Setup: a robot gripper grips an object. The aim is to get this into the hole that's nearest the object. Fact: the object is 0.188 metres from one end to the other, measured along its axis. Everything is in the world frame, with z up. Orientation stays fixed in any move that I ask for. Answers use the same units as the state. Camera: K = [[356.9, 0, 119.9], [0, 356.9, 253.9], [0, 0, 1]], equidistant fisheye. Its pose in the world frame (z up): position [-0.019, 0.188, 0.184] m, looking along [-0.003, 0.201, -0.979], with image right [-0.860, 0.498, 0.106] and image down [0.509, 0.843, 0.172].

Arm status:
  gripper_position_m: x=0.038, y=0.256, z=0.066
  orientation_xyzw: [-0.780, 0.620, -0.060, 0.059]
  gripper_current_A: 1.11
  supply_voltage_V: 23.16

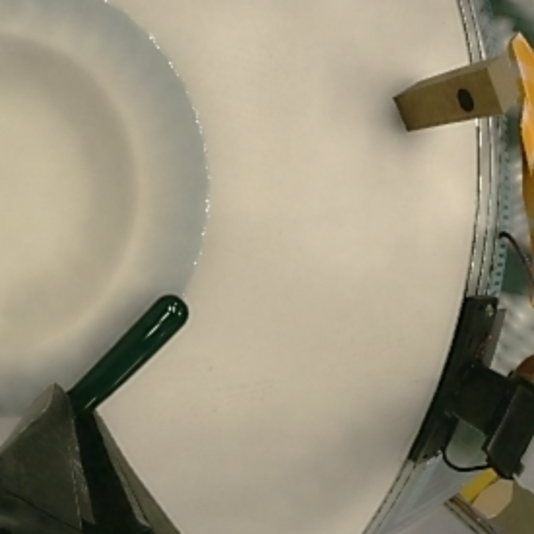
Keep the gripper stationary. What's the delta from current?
x=0.000, y=0.000, z=0.000
